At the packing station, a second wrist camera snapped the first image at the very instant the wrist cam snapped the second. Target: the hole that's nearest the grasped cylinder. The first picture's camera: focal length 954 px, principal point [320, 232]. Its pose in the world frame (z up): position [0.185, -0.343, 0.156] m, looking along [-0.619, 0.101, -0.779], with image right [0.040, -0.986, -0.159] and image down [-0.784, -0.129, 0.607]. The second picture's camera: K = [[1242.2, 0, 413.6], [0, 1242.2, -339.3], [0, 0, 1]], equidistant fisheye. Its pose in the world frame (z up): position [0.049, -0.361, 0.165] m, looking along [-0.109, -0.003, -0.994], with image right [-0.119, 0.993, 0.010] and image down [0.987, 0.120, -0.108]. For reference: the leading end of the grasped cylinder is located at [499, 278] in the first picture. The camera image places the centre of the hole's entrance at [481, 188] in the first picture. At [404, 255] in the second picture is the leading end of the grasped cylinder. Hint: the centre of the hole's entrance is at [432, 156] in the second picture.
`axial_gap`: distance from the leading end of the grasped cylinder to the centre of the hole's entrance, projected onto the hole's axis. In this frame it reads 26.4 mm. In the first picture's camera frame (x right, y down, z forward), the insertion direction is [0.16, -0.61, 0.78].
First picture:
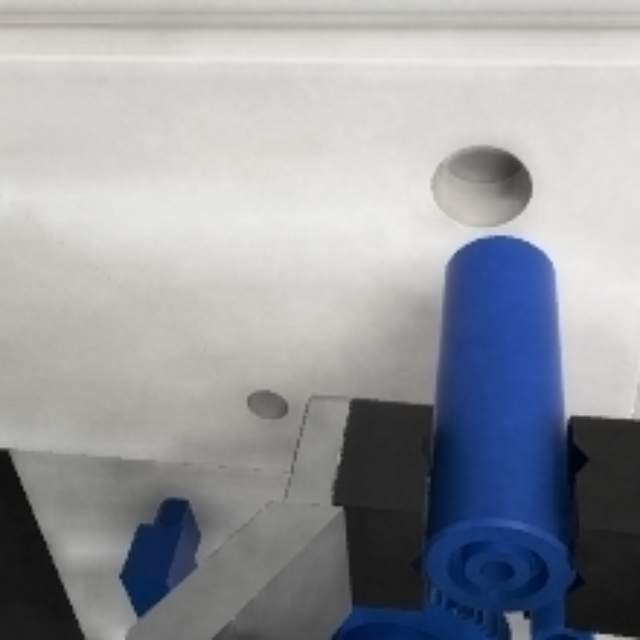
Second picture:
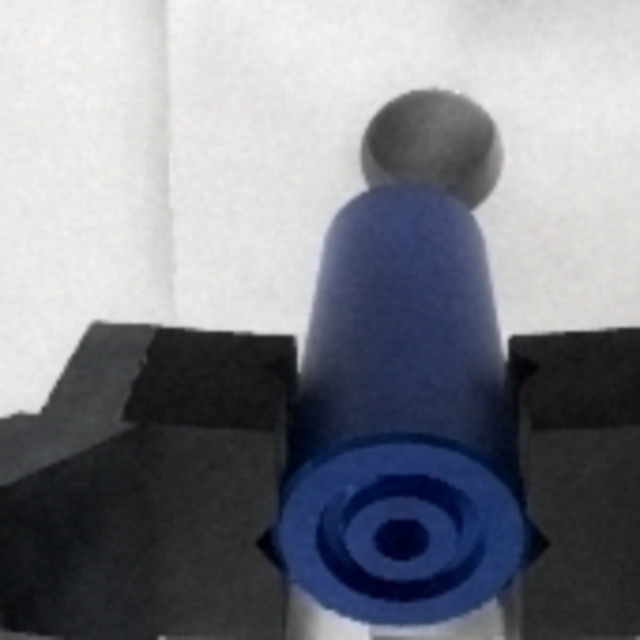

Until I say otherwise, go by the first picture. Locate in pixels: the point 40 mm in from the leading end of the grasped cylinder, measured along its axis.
[497, 500]
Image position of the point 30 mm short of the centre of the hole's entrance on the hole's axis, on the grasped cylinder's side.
[475, 306]
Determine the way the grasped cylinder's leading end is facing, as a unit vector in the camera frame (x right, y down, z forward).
[0.16, -0.59, 0.79]
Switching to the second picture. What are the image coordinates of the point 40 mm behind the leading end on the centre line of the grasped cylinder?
[402, 466]
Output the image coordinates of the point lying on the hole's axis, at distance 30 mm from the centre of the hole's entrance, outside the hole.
[439, 243]
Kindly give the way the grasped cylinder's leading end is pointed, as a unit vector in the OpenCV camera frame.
[0.00, 0.09, 1.00]
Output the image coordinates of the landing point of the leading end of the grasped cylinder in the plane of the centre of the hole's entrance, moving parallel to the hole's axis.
[403, 177]
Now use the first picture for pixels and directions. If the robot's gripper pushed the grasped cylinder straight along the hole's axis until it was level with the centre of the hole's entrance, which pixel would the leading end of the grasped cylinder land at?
[501, 176]
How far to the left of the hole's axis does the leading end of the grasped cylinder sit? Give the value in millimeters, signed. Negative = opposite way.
-3.4
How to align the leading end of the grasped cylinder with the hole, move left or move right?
left
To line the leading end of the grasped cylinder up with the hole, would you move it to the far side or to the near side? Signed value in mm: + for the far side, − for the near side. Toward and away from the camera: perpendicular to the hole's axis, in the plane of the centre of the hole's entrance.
2.6
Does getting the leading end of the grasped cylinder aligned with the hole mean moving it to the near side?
no
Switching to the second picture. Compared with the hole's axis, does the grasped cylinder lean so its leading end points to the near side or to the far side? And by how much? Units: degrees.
near side, 1 deg
